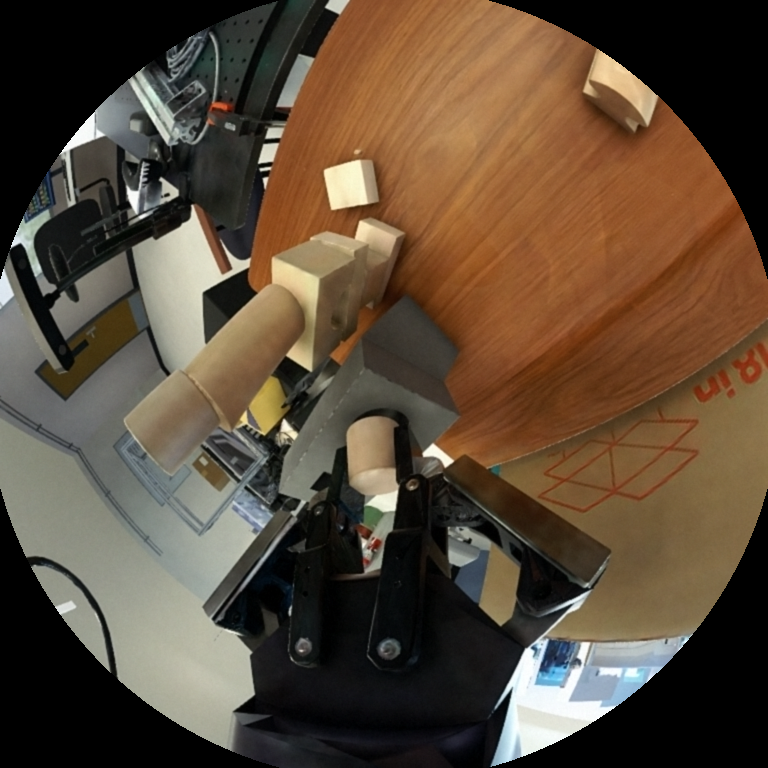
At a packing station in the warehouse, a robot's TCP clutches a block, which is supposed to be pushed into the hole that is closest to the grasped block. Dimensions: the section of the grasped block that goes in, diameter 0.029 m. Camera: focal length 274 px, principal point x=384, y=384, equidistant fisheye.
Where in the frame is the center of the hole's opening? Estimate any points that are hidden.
x=380, y=431

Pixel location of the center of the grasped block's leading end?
x=373, y=433

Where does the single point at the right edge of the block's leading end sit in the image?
x=400, y=429

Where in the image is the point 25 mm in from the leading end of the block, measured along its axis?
x=379, y=474

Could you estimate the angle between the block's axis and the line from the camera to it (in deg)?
53°

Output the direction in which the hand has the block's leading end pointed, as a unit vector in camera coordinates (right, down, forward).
[-0.13, -0.68, 0.72]

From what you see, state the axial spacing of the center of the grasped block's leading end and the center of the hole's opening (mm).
2.7 mm

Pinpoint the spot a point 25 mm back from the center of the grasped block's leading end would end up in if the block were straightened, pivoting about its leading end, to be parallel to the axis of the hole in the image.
x=378, y=470

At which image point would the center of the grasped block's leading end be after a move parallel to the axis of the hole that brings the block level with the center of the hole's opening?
x=373, y=429

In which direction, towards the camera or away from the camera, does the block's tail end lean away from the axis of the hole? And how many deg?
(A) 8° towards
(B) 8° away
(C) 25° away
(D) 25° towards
B

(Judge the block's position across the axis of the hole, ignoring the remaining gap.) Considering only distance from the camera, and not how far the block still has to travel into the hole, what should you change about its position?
Move it farther from the camera

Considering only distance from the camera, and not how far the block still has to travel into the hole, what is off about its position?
It is too close to the camera
